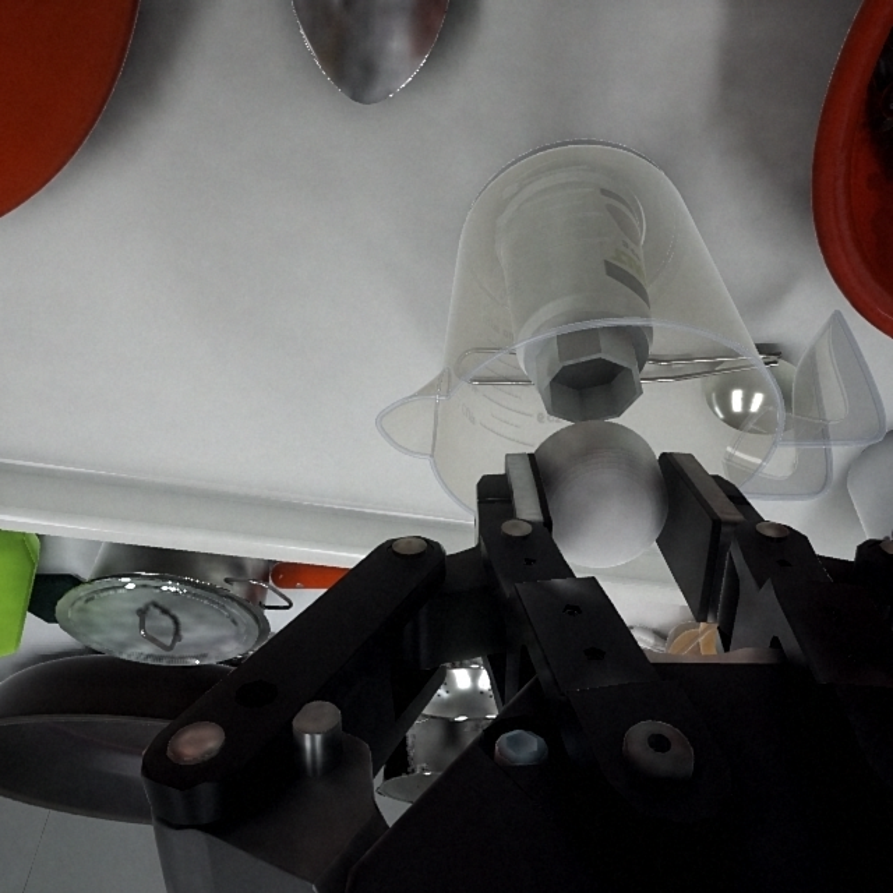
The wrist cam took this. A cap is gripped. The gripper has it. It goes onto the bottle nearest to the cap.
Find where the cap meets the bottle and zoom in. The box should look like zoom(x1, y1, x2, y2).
zoom(430, 290, 800, 660)
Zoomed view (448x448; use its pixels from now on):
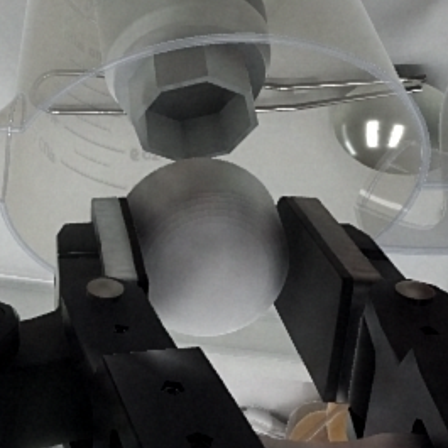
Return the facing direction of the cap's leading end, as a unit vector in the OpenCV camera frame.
[0.01, -0.36, 0.93]
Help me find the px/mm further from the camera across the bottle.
3.3
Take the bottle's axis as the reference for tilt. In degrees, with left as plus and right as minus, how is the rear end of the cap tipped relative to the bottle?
-7°
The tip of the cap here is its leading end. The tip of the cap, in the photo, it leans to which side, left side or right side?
left
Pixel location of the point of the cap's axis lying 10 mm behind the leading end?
(205, 258)
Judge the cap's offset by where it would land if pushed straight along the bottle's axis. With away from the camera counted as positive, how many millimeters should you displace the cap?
-4.5 mm
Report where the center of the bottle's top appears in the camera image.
(194, 122)
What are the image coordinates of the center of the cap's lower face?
(195, 236)
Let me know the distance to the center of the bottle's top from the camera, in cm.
18.6 cm
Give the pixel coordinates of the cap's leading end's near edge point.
(179, 160)
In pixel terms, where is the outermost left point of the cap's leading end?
(113, 250)
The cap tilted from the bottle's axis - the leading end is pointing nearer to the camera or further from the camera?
Further
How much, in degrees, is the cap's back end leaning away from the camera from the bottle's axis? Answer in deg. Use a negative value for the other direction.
-29
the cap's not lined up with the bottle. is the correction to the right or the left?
to the right
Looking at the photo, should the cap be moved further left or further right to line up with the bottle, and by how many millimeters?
Further right, 2.8 mm
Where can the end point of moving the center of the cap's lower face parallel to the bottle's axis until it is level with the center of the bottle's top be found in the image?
(183, 138)
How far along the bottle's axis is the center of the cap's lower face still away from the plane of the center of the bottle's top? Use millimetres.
25.5 mm
